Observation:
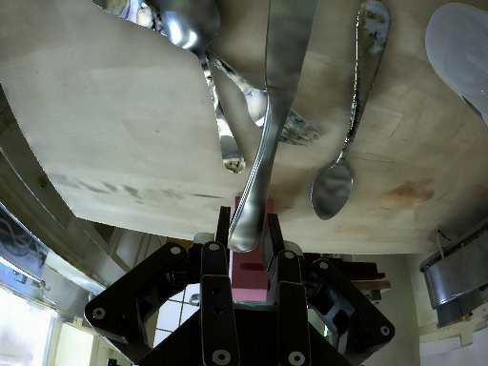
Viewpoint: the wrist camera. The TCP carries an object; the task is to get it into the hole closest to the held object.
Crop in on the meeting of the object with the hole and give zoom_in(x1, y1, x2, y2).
zoom_in(180, 150, 310, 280)
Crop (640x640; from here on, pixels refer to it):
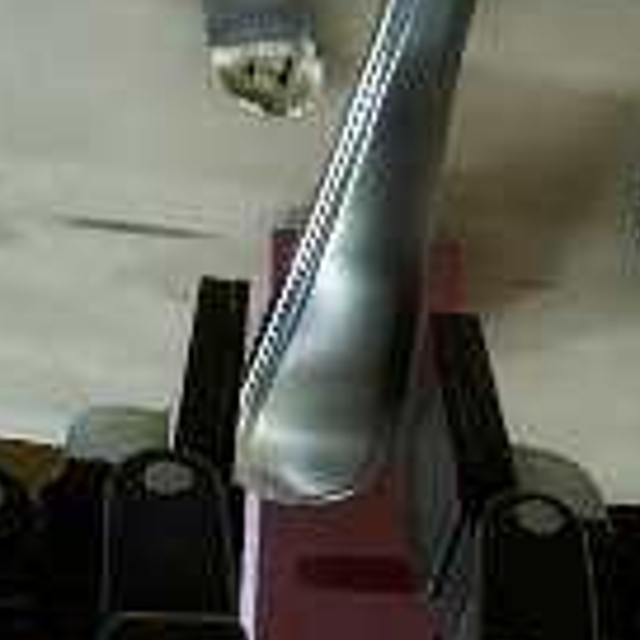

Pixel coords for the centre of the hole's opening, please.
(367, 574)

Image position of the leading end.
(293, 496)

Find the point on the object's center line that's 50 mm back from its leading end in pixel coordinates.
(351, 280)

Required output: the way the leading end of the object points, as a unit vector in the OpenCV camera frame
[-0.16, 0.76, 0.63]

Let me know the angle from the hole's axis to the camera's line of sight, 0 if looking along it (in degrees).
21 deg

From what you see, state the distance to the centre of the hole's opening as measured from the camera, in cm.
19.8 cm

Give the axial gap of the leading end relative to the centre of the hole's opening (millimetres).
22.2 mm

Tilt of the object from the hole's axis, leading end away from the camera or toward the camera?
Toward

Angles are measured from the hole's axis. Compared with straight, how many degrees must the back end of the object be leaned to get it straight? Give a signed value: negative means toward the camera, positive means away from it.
-10°
